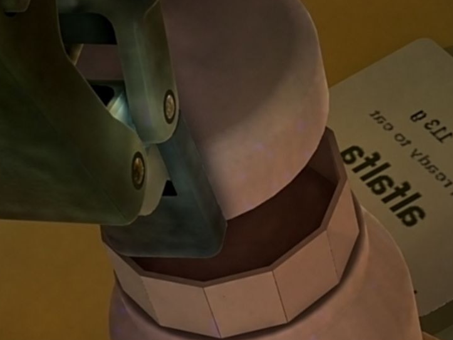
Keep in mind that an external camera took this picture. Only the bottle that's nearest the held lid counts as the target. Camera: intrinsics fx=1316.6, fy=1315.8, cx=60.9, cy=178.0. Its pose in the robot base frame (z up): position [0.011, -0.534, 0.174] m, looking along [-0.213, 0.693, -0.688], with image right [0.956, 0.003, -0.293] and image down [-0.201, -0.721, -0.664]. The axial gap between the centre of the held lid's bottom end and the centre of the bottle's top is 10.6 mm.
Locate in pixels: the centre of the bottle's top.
(217, 185)
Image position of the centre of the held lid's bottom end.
(185, 117)
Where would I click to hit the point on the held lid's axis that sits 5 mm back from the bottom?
(180, 101)
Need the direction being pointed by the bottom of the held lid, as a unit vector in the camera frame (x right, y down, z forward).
[0.28, 0.61, 0.74]
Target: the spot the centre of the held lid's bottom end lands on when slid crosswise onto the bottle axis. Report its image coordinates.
(206, 151)
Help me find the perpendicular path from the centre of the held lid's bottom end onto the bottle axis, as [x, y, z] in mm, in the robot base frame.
[3.7, -11.0, 0.0]
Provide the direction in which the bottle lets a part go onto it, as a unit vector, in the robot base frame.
[0.00, 0.00, -1.00]
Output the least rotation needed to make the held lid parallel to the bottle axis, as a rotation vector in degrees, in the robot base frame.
[-4, -1, 0]
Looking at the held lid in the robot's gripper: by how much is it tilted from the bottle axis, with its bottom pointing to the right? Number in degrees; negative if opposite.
-0.2
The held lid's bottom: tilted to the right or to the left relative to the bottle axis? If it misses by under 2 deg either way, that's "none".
none
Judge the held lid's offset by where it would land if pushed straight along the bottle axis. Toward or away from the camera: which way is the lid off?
Away from the camera
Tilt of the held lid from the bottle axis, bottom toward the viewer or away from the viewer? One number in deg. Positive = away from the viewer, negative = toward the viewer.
4.2
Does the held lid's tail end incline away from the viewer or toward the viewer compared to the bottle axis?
toward
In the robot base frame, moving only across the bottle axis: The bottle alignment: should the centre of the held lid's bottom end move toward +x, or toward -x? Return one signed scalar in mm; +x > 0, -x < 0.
3.7
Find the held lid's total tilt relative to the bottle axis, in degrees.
4.2
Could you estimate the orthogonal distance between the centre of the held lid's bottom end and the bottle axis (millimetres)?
11.6
